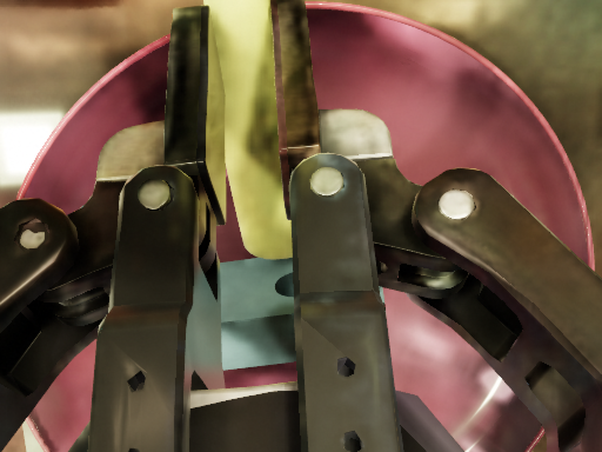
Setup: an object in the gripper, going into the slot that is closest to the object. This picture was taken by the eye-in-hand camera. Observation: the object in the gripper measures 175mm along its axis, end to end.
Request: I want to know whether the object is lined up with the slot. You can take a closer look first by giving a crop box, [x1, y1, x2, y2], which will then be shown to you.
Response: [120, 0, 490, 370]
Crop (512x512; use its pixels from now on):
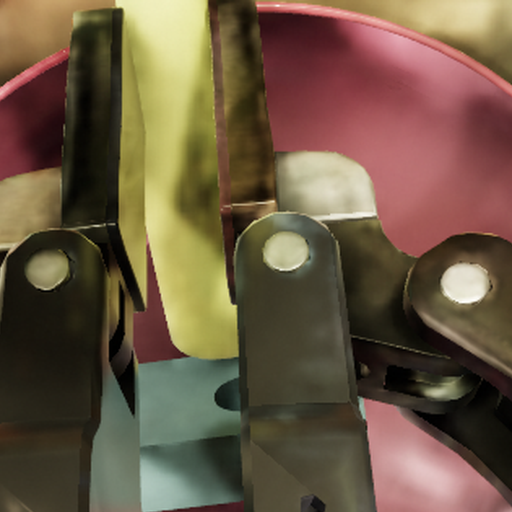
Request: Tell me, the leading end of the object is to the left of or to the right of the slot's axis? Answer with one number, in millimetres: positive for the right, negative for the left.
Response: -6.4
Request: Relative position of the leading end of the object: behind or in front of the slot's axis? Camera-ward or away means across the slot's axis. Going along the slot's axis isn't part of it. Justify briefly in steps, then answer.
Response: Leading end at (224, 353), slot at (265, 390)
Gap along the axis ≈ 3.0 mm
Pushed straight in, it lands at (226, 362)
Its miss has a component of 36.6 px away from the viewer
Scale that way ≈ 3.74 px/mm
Offset = 36.6 / 3.74 = 9.8 mm
So: behind
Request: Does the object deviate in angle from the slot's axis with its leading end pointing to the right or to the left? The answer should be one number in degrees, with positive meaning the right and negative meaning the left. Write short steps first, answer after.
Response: Leading end at (224, 353)
50 mm back along its center line: (192, 172)
If it were straight, that would be at (172, 164)
The difference has a component of 17.7 px to the right
At about 6.0 px/mm, that's 17.7 / 6.0 = 2.9 mm
Its tail end leans asin(2.9 / 50) = 3° that way, so its leading end points to the left
So: -3
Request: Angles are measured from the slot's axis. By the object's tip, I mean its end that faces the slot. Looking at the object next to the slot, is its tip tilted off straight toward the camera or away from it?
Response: Its tip is tilted off away from the camera.
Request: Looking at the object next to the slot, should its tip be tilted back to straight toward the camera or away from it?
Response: Its tip should be tilted back toward the camera.
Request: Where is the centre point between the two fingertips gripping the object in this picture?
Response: (171, 60)
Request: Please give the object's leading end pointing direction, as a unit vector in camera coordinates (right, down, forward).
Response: [0.08, 0.63, 0.77]
